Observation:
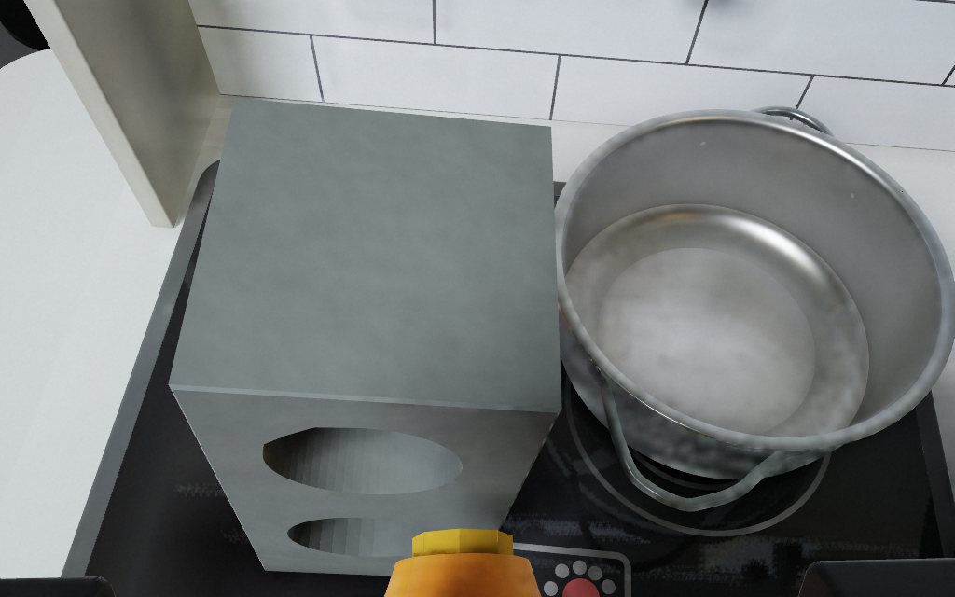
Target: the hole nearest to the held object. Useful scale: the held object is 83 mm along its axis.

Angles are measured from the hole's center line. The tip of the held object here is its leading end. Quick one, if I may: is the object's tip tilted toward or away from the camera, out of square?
Toward
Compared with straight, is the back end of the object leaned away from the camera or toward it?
Away from the camera
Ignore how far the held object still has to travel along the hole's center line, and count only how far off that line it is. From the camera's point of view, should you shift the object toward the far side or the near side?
The near side
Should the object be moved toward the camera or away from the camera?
toward the camera
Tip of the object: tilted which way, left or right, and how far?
2° to the left
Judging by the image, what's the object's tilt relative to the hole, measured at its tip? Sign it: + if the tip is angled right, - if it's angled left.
-2°
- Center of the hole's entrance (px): [362, 464]
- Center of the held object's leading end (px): [462, 536]
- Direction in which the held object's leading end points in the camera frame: [0.00, -0.90, 0.43]
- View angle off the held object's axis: 81°
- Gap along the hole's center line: 13 mm
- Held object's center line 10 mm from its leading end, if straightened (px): [461, 591]
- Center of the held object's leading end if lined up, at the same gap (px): [356, 530]
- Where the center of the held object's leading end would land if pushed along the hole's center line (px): [464, 470]
